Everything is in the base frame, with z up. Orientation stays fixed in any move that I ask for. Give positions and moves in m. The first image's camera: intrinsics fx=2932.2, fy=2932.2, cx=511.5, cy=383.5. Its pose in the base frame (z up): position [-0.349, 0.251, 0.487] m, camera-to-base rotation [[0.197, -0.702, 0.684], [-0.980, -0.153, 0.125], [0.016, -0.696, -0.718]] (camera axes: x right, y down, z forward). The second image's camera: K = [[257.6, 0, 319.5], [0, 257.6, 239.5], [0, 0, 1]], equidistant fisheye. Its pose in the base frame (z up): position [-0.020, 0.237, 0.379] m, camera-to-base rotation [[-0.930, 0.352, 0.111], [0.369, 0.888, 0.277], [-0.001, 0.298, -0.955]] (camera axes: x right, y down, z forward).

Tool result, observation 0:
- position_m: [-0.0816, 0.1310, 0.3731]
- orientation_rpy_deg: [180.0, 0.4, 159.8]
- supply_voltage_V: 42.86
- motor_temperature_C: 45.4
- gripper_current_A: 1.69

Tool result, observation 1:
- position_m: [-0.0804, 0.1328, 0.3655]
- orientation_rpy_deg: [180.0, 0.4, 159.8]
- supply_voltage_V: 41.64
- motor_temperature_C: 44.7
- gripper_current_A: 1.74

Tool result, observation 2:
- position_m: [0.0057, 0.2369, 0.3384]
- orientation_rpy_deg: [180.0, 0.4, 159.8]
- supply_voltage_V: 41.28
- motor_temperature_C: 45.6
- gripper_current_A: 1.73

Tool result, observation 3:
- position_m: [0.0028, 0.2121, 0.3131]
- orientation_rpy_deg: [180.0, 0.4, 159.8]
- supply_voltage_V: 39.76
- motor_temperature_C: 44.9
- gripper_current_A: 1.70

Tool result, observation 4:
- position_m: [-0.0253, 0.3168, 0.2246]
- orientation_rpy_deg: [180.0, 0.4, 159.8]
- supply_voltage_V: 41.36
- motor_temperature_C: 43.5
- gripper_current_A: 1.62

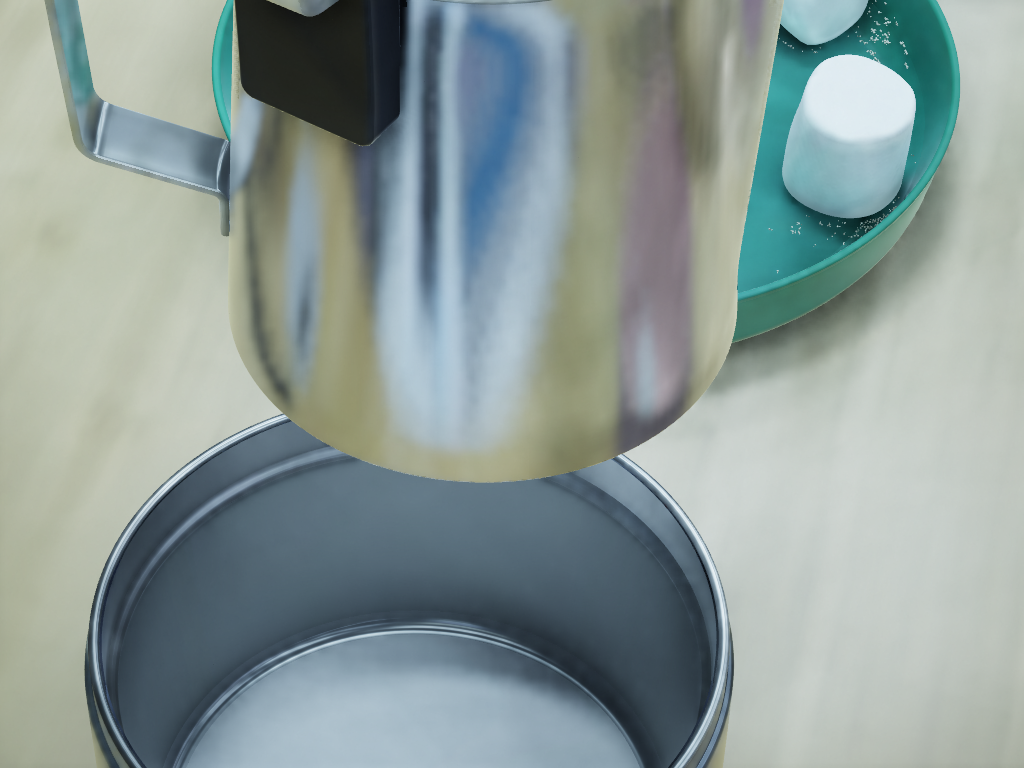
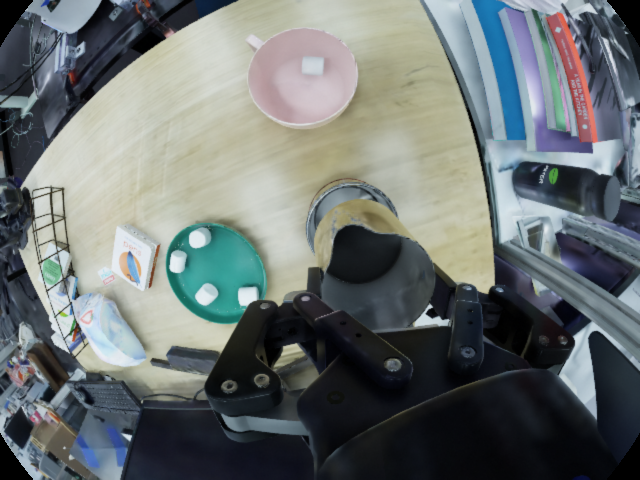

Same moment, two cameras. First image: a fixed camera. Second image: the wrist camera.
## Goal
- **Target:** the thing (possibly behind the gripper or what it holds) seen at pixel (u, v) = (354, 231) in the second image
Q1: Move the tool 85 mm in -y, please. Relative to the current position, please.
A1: [0.0000, -0.0850, 0.0000]
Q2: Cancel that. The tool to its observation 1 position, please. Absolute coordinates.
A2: [-0.0804, 0.1328, 0.3655]
